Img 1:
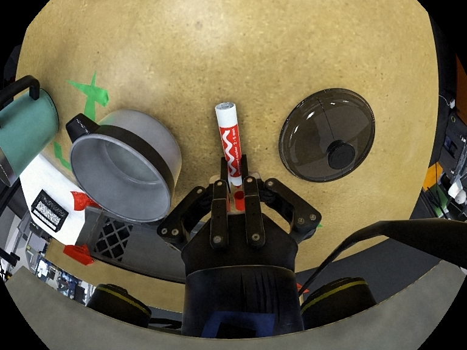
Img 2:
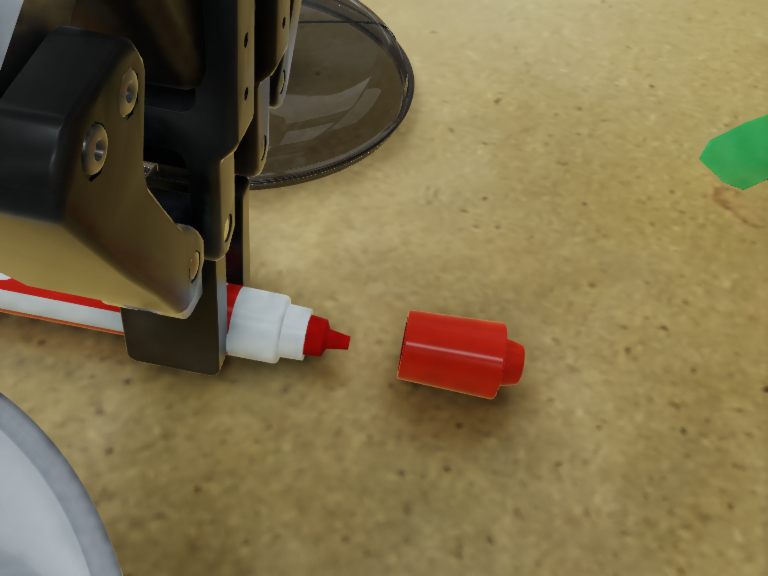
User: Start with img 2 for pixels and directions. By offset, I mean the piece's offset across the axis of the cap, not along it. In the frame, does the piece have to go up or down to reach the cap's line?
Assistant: It has to go up in the frame.
